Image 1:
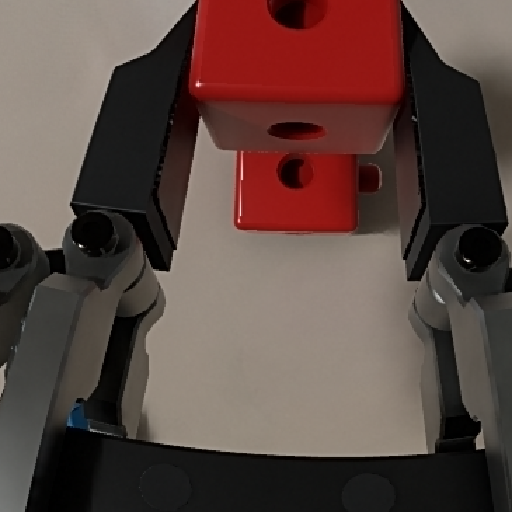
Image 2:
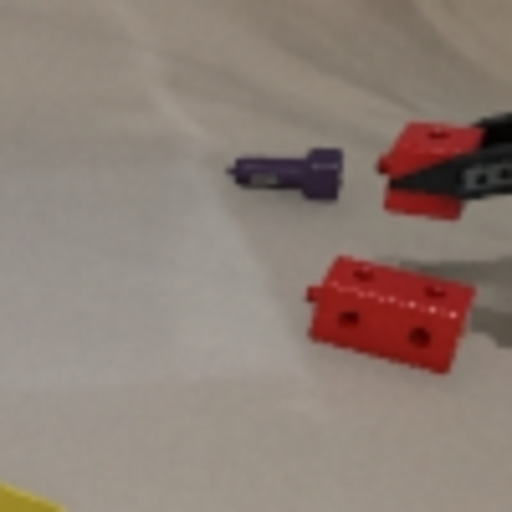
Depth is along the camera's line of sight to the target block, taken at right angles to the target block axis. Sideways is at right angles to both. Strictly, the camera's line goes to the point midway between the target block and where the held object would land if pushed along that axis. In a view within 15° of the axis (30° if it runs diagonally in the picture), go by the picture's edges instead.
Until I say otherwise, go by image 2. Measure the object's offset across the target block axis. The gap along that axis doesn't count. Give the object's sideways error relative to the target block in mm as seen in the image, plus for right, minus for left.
+3.0 mm
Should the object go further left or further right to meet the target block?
left
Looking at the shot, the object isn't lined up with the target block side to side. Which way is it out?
Right
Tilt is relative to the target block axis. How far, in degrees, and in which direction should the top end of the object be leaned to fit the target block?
6° to the right
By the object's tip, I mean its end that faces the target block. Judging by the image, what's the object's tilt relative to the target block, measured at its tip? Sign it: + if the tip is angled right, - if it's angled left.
6°
